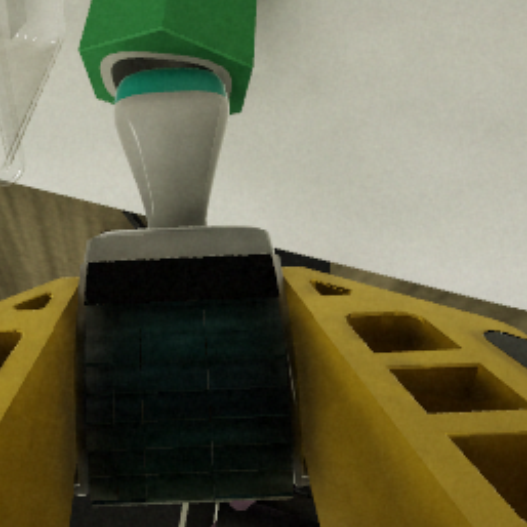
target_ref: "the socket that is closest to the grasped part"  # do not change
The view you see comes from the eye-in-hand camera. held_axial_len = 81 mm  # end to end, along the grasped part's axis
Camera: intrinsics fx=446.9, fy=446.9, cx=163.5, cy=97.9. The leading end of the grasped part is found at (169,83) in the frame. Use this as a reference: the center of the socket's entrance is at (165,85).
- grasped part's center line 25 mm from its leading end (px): (174,179)
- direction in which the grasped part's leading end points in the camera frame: [-0.04, -0.88, 0.48]
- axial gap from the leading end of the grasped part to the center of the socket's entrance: 2.2 mm
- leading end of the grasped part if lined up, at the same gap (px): (164,92)
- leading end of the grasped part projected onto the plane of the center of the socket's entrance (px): (170,75)
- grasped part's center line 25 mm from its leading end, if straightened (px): (155,178)
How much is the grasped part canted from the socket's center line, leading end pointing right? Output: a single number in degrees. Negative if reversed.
-10
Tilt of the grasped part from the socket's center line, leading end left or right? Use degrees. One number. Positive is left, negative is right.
10
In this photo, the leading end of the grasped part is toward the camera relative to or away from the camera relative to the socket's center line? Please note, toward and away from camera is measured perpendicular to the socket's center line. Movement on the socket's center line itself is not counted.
toward
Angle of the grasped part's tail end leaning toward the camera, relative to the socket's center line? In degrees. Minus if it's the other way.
1
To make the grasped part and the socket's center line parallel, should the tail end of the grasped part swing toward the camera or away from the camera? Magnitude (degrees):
away, 1 degree
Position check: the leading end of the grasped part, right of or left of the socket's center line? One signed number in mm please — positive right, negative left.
1.0
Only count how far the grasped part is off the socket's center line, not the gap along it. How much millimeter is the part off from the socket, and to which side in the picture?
1.0 mm to the right
